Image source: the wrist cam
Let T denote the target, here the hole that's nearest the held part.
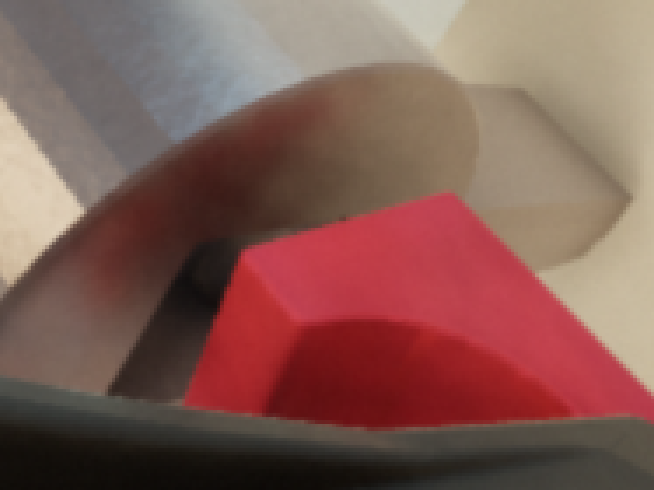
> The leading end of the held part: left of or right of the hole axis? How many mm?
Right, 6.9 mm

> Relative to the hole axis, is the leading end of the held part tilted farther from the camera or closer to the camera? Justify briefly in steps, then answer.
Leading end at [308, 312]
10 mm back along its center line: [362, 378]
If it were straight, that would be at [363, 380]
The difference has a component of 1.9 px closer to the camera
At about 2.84 px/mm, that's 1.9 / 2.84 = 0.7 mm
Its rear end leans asin(0.7 / 10) = 4° that way, so its leading end points farther from the camera
Final answer: Farther

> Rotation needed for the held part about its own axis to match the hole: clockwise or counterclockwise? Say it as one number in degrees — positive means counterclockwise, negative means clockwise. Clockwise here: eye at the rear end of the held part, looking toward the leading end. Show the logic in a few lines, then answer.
Across its leading end, its midline runs from [198, 349] to [403, 279]
Matched to the hole, that would run from [207, 330] to [393, 296]
So it's rolled about 11° counterclockwise
Final answer: -11

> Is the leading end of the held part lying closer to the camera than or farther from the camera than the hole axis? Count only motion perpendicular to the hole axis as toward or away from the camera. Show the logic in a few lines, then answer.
Leading end at [308, 312], hole at [235, 317]
Gap along the axis ≈ 8.8 mm
Pushed straight in, it lands at [261, 254]
Its miss has a component of 32.5 px closer to the camera
Scale that way ≈ 3.56 px/mm
Offset = 32.5 / 3.56 = 9.1 mm
Final answer: Closer

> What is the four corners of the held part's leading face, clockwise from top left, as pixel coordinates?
[237, 246], [452, 185], [361, 360], [164, 437]

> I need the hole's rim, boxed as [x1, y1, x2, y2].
[85, 213, 377, 427]

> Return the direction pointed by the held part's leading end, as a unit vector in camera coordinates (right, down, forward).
[-0.58, -0.68, 0.45]
